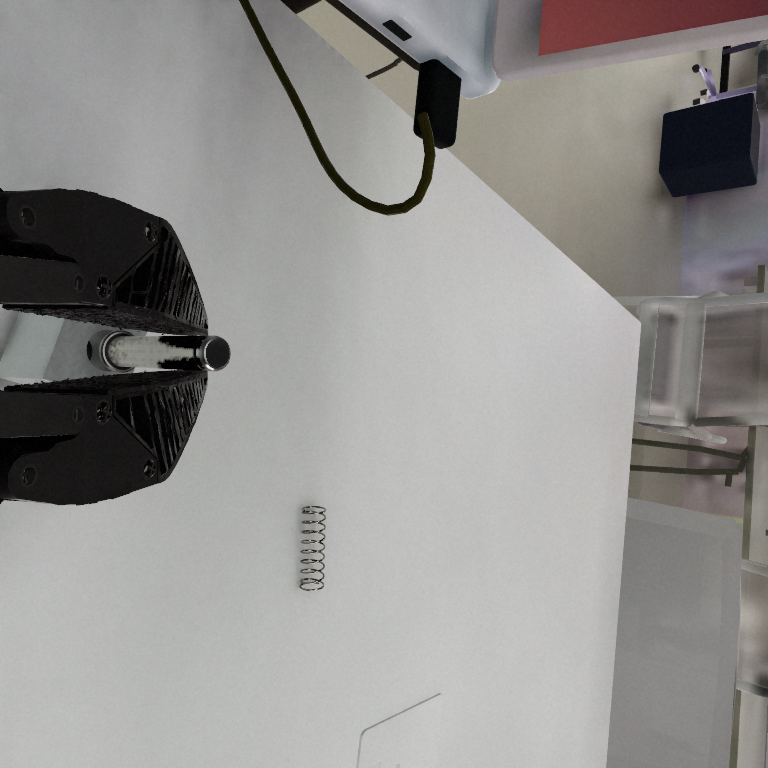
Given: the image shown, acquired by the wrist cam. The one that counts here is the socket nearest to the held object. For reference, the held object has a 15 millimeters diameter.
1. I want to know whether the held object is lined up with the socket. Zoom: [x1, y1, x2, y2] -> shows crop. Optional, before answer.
[30, 280, 200, 450]
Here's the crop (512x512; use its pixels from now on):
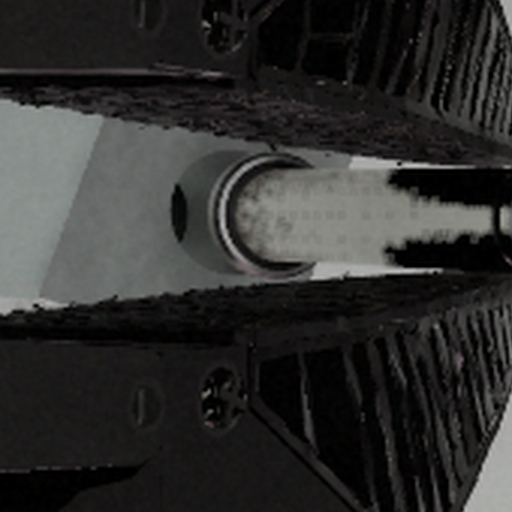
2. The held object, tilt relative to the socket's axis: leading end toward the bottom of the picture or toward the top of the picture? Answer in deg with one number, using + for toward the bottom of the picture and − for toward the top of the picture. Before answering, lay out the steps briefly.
Leading end at x=269, y=215
30 mm back along its center line: x=410, y=218
If it were straight, that would be at x=407, y=214
The difference has a component of 3.8 px toward the bottom of the picture
At about 9.29 px/mm, that's 3.8 / 9.29 = 0.4 mm
Its back end leans asin(0.4 / 30) = 1° that way, so its leading end points toward the top of the picture
Answer: -1
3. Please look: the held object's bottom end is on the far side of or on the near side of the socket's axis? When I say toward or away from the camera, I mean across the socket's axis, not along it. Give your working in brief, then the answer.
Leading end at x=269, y=215, socket at x=234, y=212
Gap along the axis ≈ 16.3 mm
Pushed straight in, it lands at x=205, y=215
Its miss has a component of 29.9 px to the near side
Scale that way ≈ 8.02 px/mm
Offset = 29.9 / 8.02 = 3.7 mm
Answer: Near side
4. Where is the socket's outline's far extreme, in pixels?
x=295, y=212
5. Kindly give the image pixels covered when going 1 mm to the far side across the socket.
7.9
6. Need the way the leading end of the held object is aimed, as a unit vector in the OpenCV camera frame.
[-0.79, -0.05, 0.62]
